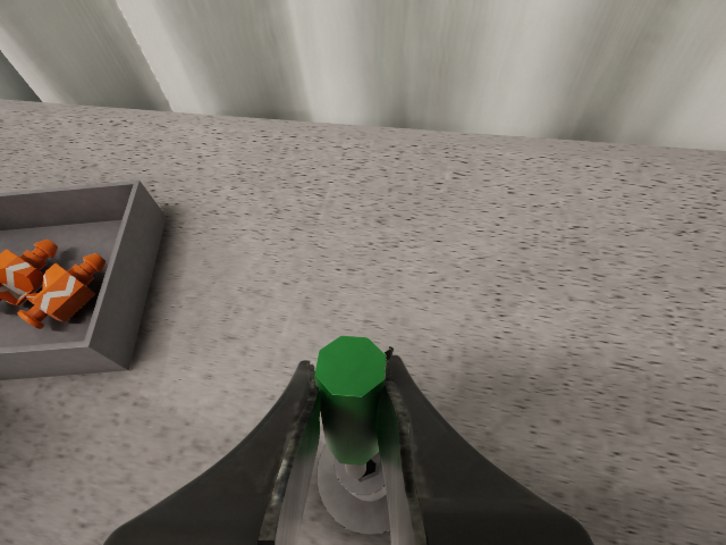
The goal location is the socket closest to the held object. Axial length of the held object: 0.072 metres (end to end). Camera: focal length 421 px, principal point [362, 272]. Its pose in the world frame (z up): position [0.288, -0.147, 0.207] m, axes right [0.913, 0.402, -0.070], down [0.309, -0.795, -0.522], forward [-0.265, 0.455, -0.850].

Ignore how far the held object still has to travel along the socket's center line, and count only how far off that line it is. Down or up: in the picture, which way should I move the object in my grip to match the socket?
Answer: up

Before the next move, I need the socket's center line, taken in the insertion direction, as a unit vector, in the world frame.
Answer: [0.00, 0.00, -1.00]

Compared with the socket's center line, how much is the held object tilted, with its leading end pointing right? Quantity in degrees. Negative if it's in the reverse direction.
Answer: -4

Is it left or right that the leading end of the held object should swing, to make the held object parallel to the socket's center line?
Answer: Right

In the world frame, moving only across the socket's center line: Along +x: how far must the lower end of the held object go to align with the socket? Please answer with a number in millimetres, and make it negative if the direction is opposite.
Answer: 0.3

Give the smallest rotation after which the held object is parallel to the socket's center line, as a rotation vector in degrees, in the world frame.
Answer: [13, 2, 0]

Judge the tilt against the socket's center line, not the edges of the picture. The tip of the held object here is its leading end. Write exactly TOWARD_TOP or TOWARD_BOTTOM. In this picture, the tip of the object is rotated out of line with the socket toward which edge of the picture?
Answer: TOWARD_BOTTOM

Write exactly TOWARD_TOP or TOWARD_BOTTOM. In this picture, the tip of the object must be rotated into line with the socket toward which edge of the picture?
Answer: TOWARD_TOP

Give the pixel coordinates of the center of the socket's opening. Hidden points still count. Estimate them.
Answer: [363, 461]

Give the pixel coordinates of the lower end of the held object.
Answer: [356, 475]

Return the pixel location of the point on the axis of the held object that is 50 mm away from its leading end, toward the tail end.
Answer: [353, 408]

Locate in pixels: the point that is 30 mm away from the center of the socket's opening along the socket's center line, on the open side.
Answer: [357, 447]

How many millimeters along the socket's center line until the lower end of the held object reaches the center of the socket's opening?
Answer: Unclear from nearly end-on: roughly 0 to 14 mm. A side view would help.

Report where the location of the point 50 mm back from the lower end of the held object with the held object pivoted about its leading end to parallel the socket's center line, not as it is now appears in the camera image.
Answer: [339, 452]

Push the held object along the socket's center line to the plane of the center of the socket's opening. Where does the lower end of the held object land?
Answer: [357, 476]
